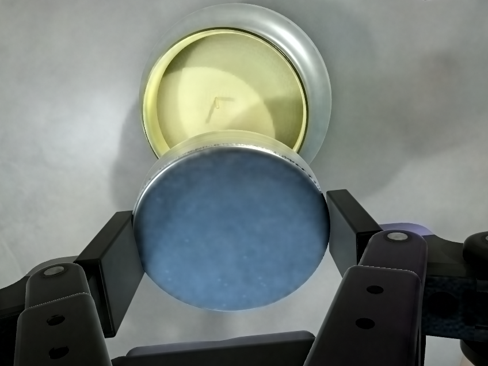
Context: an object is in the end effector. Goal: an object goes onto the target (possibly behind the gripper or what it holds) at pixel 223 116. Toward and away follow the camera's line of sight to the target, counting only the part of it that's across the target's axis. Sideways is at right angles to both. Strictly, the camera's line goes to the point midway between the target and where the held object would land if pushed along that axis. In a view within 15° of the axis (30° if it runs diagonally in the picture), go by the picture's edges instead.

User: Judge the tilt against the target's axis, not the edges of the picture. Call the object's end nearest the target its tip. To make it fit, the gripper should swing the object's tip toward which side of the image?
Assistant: Right

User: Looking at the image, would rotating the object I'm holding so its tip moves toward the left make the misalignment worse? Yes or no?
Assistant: Yes

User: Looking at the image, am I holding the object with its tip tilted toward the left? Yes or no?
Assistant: Yes

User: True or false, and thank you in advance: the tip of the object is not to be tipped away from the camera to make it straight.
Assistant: False

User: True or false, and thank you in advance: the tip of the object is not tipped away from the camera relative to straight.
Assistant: True

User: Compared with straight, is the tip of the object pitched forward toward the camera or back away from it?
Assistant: The tip is pitched forward toward the camera.

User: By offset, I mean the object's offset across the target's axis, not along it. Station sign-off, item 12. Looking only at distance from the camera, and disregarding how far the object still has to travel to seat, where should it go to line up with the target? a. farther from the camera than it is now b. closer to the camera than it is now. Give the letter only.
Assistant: b

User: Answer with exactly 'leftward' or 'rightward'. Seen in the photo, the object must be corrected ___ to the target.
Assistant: leftward

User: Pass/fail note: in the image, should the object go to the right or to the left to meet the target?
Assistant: To the left
